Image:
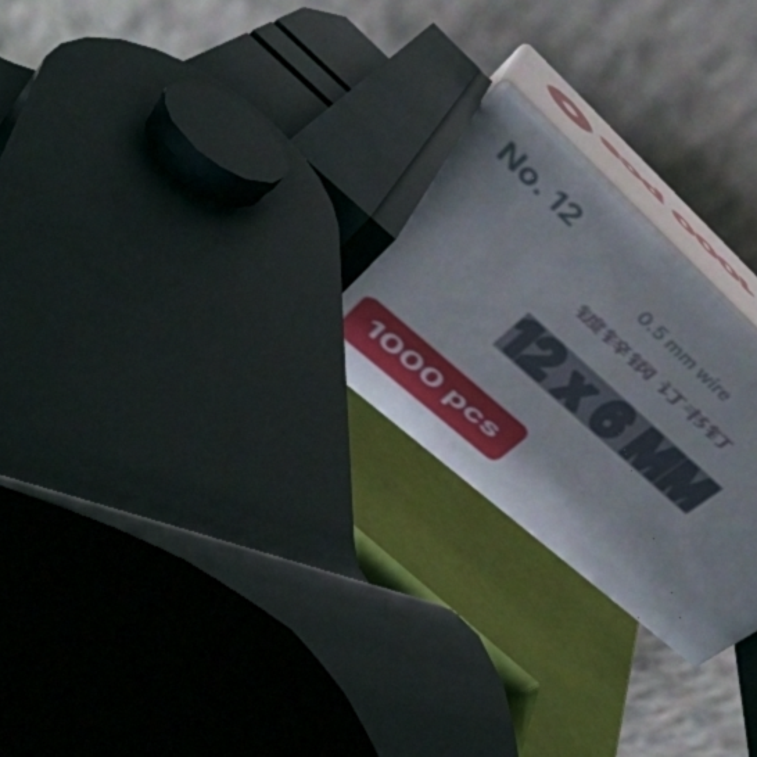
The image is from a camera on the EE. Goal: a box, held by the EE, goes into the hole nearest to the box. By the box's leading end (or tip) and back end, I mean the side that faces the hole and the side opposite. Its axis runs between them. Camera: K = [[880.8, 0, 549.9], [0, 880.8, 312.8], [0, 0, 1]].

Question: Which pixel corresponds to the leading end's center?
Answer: (510, 464)
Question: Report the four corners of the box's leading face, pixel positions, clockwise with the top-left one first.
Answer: (321, 253), (687, 566), (695, 670), (267, 323)
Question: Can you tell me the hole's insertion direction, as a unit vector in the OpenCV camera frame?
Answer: [-0.68, 0.55, 0.49]
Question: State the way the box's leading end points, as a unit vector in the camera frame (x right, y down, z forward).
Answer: [-0.70, 0.61, 0.38]
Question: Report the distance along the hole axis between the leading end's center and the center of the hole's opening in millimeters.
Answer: 31.4 mm
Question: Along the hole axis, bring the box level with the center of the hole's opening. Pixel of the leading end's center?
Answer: (337, 587)
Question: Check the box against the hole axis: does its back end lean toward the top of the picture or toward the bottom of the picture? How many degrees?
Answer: 3° up
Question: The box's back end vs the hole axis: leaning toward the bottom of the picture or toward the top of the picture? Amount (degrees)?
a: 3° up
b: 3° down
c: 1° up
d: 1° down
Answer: a
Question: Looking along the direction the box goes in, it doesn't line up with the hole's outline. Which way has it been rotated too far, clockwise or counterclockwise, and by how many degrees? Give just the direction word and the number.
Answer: counterclockwise 4
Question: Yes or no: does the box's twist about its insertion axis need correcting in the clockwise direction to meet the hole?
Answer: Yes
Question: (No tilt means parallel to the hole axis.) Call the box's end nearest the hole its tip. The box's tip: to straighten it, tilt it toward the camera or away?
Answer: Away, by 6°.
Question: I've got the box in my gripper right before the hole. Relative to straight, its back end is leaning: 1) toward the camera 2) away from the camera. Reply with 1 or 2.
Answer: 2
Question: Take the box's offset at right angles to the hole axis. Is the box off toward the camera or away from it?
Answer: away
